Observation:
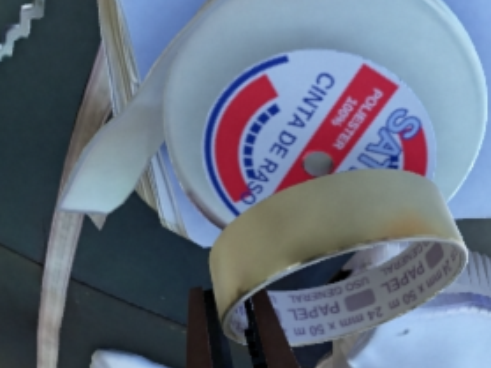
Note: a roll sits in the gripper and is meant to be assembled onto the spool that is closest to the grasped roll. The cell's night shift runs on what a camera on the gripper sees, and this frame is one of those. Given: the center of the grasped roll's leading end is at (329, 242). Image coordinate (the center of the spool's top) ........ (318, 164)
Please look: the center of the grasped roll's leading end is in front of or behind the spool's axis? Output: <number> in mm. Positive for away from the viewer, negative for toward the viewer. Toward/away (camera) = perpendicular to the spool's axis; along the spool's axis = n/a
18.7

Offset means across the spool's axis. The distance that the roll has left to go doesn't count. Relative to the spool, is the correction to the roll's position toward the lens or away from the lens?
Toward the lens

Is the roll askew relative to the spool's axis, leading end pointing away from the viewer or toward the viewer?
toward

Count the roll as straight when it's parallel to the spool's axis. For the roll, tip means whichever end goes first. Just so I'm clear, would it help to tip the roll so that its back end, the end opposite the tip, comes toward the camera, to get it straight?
Yes

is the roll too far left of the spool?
no

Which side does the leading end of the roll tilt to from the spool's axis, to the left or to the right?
left

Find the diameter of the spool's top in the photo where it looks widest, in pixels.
237 px

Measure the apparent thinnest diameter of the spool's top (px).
203 px

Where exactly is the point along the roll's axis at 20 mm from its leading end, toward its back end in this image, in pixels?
(346, 297)

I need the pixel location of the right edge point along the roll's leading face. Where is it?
(439, 215)

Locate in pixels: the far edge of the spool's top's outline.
(316, 253)

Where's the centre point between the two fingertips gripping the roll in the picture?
(232, 314)

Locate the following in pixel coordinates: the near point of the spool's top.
(321, 48)

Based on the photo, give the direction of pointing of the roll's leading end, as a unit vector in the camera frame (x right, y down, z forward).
[-0.27, -0.82, 0.51]

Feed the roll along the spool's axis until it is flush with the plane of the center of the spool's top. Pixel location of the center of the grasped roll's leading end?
(330, 209)

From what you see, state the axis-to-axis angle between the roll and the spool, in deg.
27 degrees
